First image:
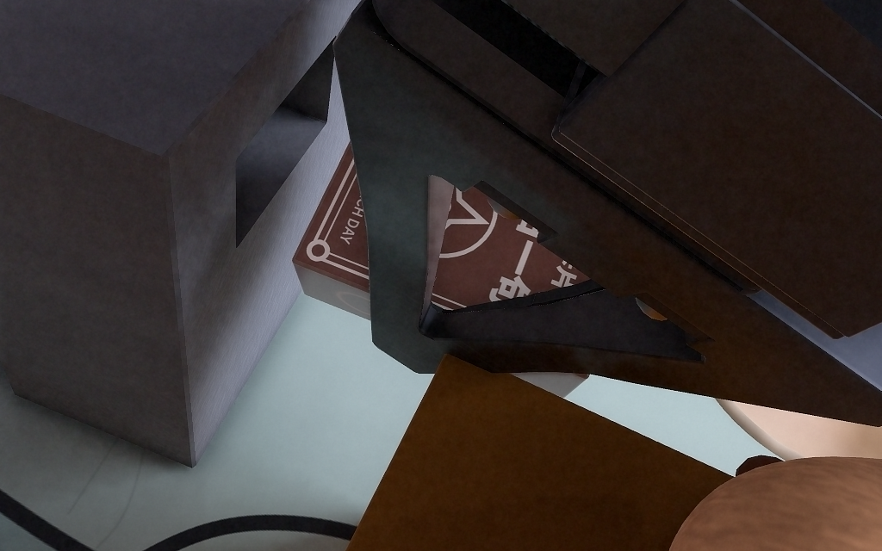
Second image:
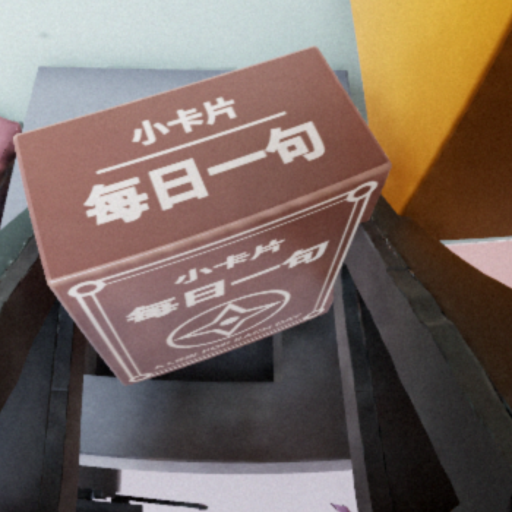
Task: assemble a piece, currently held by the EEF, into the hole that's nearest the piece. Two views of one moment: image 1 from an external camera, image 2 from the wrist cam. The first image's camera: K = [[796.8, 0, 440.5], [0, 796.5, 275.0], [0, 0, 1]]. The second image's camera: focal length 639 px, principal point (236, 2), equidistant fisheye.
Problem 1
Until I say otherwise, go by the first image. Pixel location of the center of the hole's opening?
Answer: (287, 138)

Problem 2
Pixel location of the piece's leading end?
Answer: (340, 188)

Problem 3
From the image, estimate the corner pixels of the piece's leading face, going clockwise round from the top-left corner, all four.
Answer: (379, 77), (381, 129), (302, 294), (290, 260)

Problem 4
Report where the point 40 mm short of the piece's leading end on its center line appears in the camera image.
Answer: (535, 264)

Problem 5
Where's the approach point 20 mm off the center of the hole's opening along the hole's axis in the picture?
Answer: (380, 173)

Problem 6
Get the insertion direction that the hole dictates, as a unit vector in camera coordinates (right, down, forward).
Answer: [-0.93, -0.36, 0.06]

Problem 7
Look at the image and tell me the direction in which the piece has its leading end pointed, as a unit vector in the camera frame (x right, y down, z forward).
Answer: [-0.93, -0.37, 0.07]

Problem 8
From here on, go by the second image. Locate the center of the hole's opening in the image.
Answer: (175, 326)

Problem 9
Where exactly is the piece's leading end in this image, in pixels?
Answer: (209, 304)

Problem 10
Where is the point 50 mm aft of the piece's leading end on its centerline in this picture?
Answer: (199, 174)

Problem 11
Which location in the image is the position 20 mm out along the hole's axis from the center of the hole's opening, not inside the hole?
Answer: (166, 295)

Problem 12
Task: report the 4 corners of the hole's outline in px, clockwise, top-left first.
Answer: (78, 269), (279, 275), (282, 381), (65, 372)

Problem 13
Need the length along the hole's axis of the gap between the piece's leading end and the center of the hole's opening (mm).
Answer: 14.5 mm

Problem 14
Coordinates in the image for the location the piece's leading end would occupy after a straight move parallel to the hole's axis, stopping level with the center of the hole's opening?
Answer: (211, 325)

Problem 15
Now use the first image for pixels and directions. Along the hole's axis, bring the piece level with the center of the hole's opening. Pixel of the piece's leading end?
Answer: (271, 161)

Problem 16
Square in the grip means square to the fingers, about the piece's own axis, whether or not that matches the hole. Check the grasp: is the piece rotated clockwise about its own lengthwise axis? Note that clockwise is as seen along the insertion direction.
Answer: No

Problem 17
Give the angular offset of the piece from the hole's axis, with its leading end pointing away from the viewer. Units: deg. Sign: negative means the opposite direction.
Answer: 0

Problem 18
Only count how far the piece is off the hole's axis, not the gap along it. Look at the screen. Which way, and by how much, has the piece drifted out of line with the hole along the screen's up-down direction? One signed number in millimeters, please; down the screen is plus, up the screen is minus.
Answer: +5.4 mm

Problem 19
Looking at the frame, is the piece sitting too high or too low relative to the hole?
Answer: Too low

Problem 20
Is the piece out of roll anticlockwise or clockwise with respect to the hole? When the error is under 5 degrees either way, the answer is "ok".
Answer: Anticlockwise

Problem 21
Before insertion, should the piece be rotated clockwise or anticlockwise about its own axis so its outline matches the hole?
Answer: Clockwise

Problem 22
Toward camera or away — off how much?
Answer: 5.0 mm toward the camera.

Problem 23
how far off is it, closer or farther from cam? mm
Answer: closer, 5.0 mm

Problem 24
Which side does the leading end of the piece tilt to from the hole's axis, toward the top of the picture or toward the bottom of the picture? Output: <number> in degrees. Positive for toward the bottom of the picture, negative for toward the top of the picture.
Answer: 0
